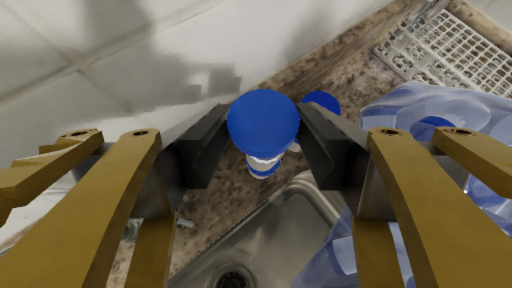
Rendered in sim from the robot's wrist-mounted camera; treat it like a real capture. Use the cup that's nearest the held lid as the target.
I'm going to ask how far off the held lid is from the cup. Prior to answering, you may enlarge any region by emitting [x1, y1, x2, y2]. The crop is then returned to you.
[180, 90, 330, 240]
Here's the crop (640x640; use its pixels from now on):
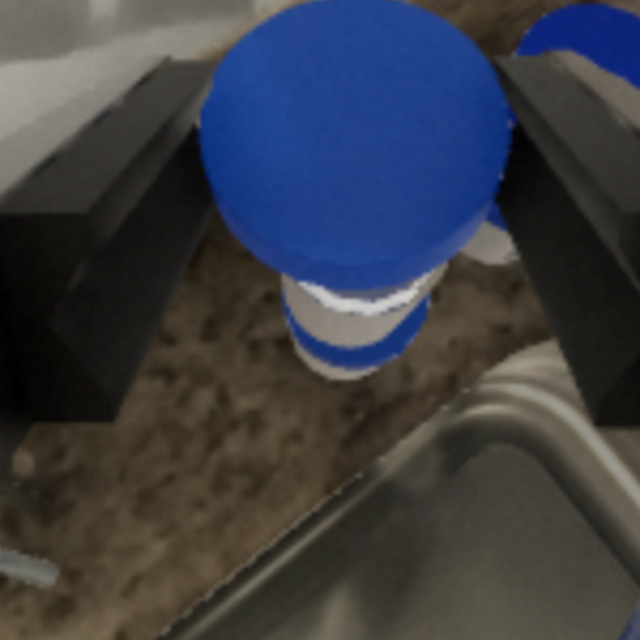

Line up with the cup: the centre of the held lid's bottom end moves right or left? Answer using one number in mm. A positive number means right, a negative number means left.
5.5

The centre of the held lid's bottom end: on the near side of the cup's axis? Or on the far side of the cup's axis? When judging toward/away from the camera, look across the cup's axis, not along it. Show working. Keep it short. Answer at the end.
Lower end at (353, 152), cup at (363, 229)
Gap along the axis ≈ 71.8 mm
Pushed straight on, it lands at (329, 273)
Its miss has a component of 51.5 px to the near side
Scale that way ≈ 3.94 px/mm
Offset = 51.5 / 3.94 = 13.1 mm
So: near side
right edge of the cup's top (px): (443, 249)
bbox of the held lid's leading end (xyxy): [208, 33, 499, 290]
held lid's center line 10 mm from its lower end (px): (353, 119)
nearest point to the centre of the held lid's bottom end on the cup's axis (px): (405, 89)
